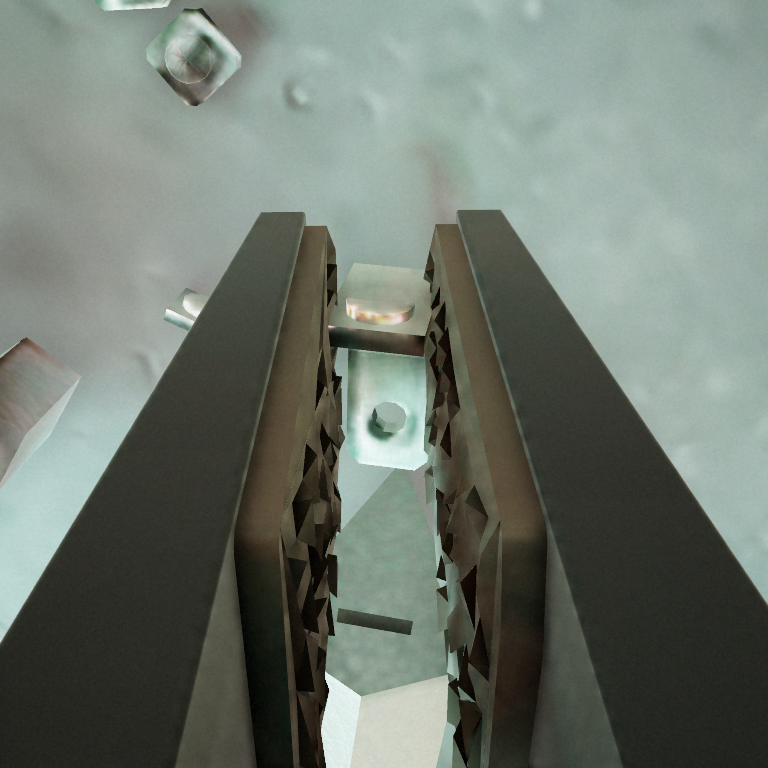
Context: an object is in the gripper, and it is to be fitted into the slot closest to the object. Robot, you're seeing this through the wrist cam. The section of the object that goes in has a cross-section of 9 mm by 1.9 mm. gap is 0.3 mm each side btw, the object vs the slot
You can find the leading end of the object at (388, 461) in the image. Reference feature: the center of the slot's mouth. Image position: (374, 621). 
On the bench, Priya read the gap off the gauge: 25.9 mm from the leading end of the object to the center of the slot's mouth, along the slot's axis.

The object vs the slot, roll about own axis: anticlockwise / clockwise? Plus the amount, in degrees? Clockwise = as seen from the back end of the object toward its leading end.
Clockwise, 3 degrees
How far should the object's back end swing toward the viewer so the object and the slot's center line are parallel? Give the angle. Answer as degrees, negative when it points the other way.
-1
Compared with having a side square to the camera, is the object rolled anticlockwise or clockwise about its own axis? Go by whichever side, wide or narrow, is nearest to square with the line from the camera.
Clockwise
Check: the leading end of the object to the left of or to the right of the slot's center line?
Left
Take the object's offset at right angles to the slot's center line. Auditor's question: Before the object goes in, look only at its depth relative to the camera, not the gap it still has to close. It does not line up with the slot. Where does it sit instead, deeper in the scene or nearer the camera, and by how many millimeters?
Nearer the camera, 3.3 mm
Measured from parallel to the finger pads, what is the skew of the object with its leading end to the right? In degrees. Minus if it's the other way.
-3
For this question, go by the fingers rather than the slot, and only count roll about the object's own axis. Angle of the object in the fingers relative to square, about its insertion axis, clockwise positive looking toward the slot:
+10°
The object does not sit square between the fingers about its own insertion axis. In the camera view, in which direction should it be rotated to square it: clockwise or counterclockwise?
Counterclockwise
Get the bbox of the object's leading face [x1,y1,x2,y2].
[346, 452, 430, 472]
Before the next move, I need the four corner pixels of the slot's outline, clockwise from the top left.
(338, 608), (413, 621), (411, 635), (335, 621)
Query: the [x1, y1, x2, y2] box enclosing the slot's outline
[335, 608, 413, 635]
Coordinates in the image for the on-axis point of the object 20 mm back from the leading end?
(396, 290)
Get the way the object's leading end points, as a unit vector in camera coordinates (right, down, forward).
[-0.04, 0.88, 0.48]
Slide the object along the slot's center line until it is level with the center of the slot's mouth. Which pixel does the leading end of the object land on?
(361, 638)
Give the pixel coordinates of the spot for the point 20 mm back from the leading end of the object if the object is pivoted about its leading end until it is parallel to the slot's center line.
(414, 290)
